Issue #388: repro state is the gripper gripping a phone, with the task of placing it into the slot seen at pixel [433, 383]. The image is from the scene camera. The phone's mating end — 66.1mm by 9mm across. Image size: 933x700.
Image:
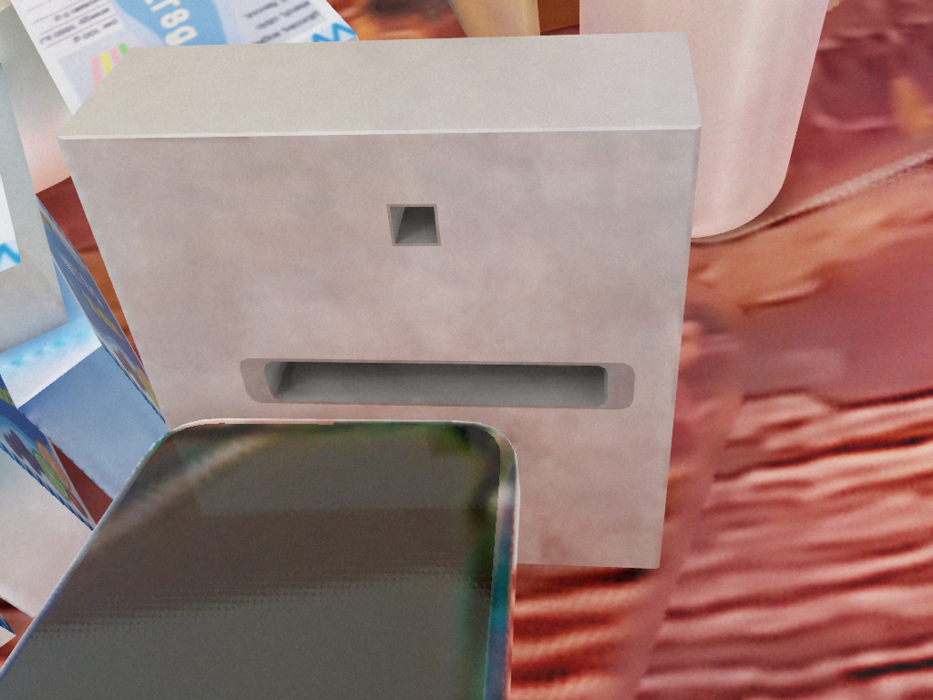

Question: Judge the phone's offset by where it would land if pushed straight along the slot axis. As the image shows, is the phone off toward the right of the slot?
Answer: No
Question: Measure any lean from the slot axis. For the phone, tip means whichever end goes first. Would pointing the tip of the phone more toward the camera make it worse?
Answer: No
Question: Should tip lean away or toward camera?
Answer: toward
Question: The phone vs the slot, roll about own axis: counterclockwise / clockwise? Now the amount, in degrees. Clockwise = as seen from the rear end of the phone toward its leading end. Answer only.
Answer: 3° counterclockwise
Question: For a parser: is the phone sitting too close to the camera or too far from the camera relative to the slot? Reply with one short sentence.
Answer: It is too close to the camera.
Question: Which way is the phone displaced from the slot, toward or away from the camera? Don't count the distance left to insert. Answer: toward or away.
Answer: toward
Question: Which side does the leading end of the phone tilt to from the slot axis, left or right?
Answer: Right
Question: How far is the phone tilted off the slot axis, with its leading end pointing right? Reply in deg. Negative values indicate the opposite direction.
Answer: 3
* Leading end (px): (341, 433)
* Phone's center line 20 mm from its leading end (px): (311, 518)
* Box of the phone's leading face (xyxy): [189, 414, 497, 453]
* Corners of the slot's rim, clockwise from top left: (261, 361), (608, 365), (607, 406), (272, 400)
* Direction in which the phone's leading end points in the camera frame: [0.13, -0.60, 0.79]
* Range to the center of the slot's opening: 19.1 cm
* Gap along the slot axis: 22.0 mm
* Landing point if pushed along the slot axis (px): (363, 351)
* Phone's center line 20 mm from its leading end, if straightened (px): (316, 523)
